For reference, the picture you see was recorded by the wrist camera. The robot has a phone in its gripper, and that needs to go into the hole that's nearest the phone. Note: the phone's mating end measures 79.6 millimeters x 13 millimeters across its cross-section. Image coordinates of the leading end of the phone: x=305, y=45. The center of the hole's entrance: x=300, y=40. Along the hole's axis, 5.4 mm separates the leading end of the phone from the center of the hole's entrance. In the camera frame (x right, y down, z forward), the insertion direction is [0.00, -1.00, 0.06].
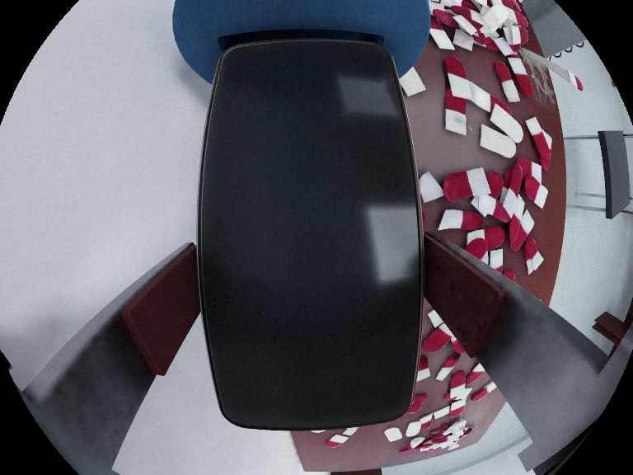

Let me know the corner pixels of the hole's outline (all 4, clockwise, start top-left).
x=216, y=37, x=385, y=36, x=378, y=56, x=223, y=57

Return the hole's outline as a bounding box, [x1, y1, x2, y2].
[216, 36, 385, 57]

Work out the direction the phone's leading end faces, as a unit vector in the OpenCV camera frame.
[-0.03, -1.00, 0.04]

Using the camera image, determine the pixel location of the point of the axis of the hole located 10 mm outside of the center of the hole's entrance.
x=299, y=52

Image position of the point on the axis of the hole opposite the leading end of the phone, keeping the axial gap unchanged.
x=299, y=46

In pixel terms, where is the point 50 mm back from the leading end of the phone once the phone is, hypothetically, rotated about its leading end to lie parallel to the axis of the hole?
x=303, y=128

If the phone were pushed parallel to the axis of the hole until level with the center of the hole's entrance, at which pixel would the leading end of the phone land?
x=305, y=39

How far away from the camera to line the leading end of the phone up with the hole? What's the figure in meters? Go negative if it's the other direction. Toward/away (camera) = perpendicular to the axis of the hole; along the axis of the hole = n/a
0.001

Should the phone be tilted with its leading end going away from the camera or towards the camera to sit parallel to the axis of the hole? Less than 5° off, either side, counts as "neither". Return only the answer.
neither

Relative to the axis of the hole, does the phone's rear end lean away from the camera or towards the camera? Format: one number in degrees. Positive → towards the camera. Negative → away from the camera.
-0.7

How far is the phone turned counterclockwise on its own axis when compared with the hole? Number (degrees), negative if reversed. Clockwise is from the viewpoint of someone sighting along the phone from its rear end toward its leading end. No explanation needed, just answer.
0.5

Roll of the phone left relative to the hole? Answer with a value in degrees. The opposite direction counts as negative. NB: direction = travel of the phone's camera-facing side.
0.5
